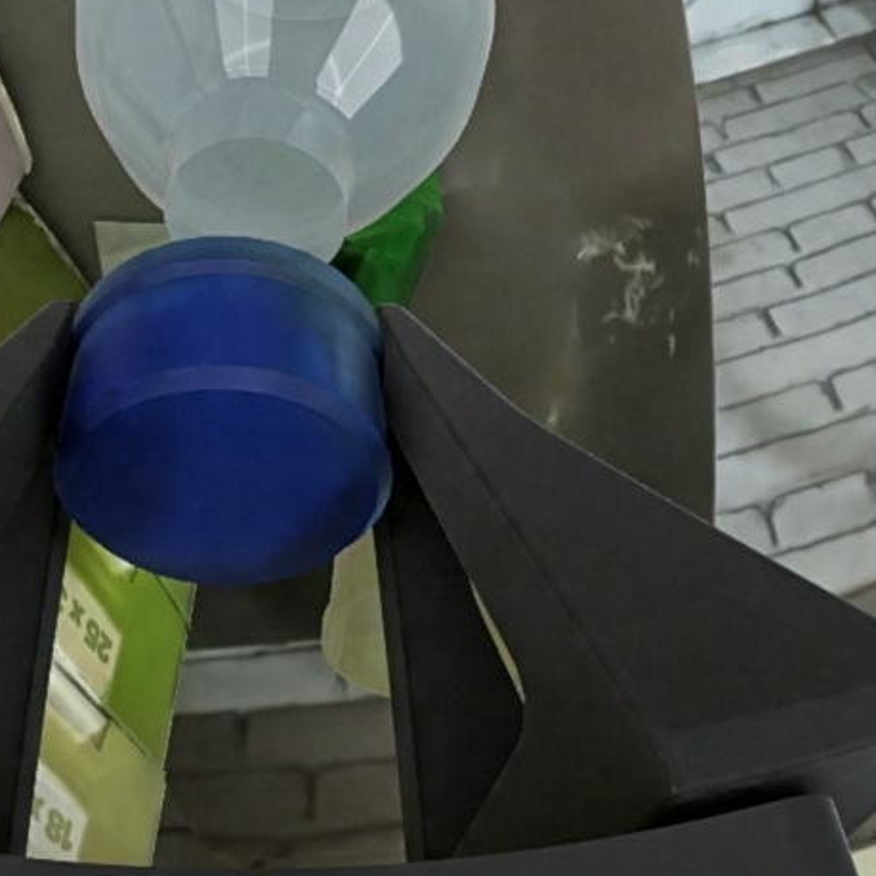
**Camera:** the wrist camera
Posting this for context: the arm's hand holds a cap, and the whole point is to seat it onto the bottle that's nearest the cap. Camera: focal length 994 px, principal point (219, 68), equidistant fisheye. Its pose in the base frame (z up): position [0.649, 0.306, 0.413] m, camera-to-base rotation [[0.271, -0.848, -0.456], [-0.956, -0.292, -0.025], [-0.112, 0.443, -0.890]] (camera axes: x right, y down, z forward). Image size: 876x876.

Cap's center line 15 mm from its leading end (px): (222, 461)
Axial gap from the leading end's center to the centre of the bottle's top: 32.8 mm

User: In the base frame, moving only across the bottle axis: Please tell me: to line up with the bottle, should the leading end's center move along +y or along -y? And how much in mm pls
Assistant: 1.3 mm -y

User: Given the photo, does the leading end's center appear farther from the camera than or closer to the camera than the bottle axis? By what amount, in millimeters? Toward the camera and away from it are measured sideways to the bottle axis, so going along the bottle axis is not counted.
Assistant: 2.5 mm closer
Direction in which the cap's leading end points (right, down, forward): [0.03, -0.43, 0.90]
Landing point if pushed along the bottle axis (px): (251, 201)

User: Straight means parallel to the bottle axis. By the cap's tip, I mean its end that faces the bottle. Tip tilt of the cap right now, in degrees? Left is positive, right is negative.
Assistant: +5°

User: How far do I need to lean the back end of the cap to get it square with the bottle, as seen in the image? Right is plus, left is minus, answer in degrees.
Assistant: -5°
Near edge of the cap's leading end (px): (244, 236)
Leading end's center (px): (226, 363)

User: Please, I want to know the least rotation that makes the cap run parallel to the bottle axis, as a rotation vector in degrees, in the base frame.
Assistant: [-4, -2, 0]

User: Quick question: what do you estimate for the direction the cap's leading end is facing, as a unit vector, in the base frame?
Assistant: [-0.04, 0.08, -1.00]

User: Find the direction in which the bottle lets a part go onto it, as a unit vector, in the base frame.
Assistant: [0.00, 0.00, -1.00]
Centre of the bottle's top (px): (255, 217)

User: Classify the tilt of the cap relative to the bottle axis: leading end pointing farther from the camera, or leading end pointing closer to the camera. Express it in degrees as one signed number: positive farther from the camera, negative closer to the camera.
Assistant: 1
